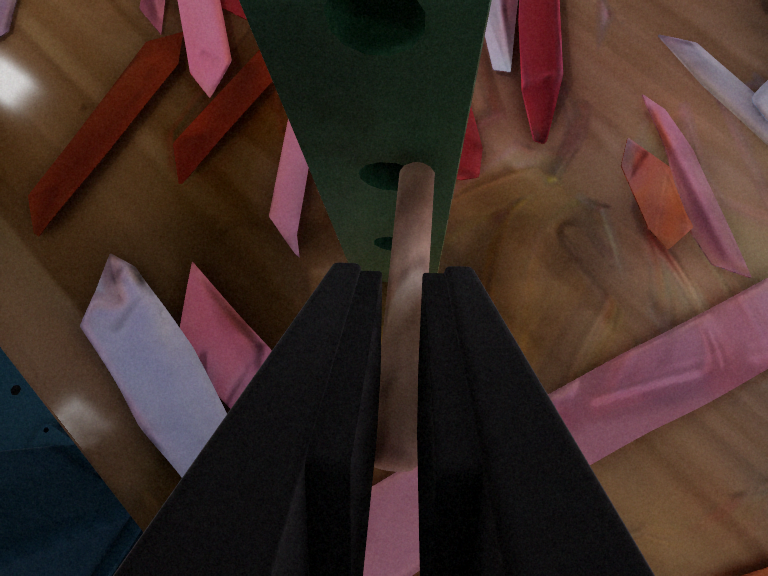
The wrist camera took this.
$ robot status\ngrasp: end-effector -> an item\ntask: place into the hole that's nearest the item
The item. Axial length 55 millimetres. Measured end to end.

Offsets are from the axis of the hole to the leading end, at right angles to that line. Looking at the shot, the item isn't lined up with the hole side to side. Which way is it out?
Right

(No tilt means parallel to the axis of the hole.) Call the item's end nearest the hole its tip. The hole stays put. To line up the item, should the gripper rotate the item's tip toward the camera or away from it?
Rotate the tip 15° toward the camera.

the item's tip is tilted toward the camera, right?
no

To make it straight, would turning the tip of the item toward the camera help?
Yes

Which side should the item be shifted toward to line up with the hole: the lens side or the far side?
the far side
